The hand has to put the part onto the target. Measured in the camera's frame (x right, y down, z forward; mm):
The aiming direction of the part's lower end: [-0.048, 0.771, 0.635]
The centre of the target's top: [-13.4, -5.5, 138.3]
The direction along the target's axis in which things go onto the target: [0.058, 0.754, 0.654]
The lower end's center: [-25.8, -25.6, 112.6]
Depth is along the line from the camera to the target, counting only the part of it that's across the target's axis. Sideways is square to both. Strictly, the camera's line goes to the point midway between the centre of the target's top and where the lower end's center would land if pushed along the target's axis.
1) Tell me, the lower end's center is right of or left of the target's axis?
Left
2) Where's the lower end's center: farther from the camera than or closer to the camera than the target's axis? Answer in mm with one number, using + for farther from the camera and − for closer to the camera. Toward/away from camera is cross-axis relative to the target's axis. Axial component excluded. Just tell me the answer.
-3.8
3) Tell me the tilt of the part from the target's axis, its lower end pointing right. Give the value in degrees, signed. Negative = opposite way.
-6
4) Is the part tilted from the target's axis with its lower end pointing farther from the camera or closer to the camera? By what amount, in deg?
0°
